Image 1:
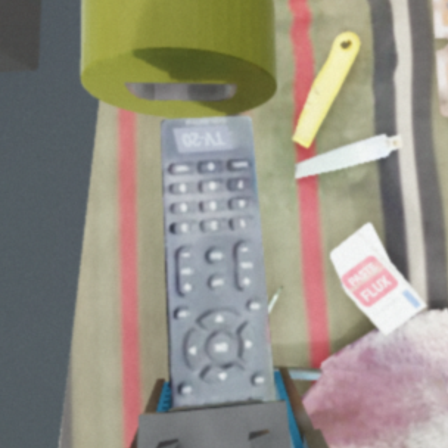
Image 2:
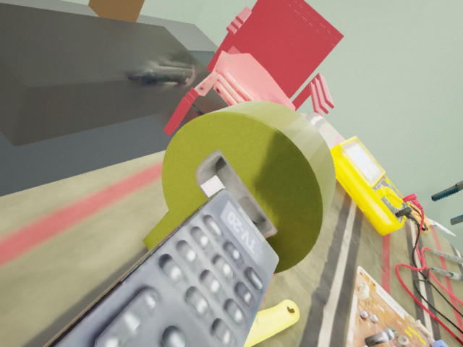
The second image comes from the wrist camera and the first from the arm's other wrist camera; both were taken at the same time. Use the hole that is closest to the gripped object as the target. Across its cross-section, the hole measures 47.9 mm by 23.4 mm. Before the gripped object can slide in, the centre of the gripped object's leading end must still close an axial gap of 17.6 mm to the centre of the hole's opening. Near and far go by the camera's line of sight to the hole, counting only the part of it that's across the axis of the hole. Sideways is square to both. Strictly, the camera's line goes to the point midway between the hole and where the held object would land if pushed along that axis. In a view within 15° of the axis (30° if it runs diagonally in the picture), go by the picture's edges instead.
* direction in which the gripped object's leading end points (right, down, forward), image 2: [0.39, -0.36, 0.85]
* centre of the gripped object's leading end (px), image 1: (206, 122)
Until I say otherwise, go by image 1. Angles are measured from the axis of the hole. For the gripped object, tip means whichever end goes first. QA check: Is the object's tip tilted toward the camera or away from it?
The tip is tilted 3° away from the camera.
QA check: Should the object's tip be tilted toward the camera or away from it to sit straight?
The tip should be tilted 3° toward the camera.
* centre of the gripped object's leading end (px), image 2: (238, 230)
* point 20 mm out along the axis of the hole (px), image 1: (183, 130)
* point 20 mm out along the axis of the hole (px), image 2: (212, 218)
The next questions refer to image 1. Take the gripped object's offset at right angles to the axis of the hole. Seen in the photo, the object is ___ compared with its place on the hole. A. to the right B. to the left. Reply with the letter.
A
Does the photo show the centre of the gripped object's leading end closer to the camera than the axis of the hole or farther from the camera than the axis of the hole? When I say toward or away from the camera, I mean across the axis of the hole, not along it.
closer
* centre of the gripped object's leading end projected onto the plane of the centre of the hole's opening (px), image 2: (253, 213)
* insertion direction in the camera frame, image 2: [0.45, -0.34, 0.83]
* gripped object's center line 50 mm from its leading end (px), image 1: (212, 224)
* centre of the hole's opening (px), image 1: (183, 92)
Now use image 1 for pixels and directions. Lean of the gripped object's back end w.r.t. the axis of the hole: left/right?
right
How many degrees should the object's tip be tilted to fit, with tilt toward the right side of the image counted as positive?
3°
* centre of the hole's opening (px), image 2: (231, 200)
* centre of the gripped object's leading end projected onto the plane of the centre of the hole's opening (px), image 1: (206, 88)
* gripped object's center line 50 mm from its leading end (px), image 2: (183, 309)
